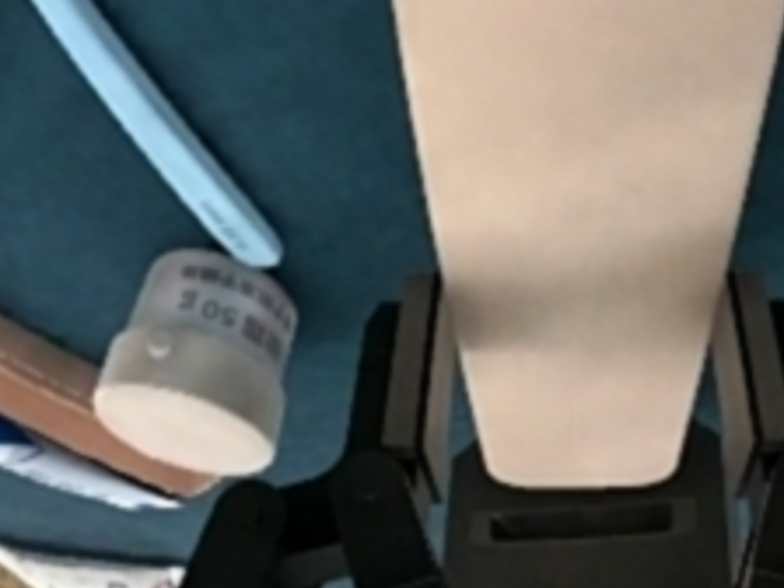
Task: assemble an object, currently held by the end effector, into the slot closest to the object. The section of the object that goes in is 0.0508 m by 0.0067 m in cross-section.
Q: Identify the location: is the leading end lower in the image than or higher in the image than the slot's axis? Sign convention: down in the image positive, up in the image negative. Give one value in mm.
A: -11.2
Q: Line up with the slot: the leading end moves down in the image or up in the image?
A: down
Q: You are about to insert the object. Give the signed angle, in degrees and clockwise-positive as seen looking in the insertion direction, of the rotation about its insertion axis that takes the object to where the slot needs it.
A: +2°
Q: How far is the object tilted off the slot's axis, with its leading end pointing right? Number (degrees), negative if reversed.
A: -15
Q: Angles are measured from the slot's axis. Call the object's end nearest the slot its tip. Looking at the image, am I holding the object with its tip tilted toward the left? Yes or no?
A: Yes
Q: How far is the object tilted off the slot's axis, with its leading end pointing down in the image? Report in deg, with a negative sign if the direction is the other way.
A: -1
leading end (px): (581, 478)
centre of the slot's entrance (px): (579, 524)
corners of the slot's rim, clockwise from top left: (491, 514), (672, 501), (674, 531), (489, 543)
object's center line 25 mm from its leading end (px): (581, 442)
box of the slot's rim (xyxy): [489, 501, 674, 543]
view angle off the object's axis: 21°
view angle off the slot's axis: 25°
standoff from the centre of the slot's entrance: 7.1 mm
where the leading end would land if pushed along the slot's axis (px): (588, 487)
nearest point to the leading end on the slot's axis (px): (572, 515)
